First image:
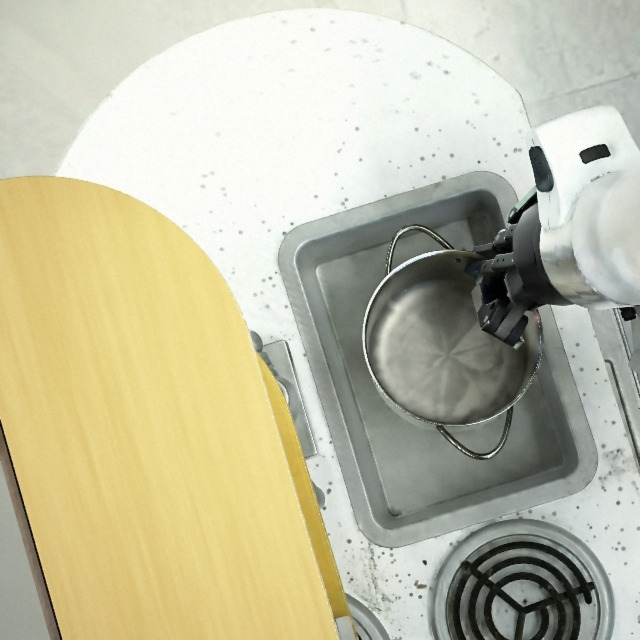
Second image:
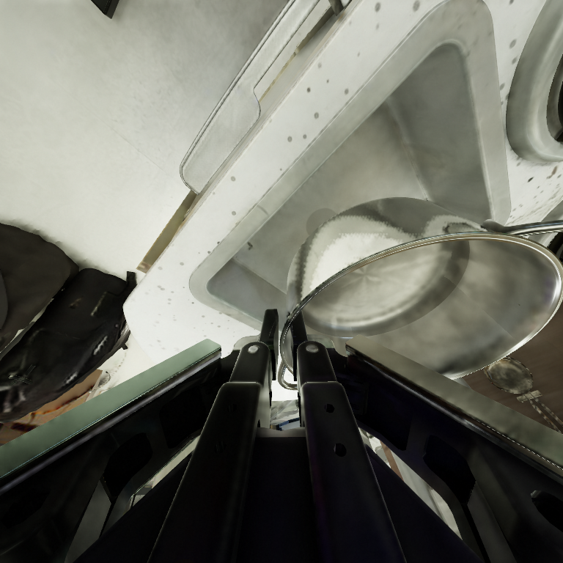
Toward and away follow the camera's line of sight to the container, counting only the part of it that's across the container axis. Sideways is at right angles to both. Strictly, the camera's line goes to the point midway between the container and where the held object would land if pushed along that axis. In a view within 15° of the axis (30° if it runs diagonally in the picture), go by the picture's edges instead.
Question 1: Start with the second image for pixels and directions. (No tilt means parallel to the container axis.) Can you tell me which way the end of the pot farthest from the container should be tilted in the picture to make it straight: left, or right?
Right
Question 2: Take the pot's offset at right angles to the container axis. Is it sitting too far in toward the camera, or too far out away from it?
Too far in toward the camera
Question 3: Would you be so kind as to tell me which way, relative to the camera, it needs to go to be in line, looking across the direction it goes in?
Away from the camera
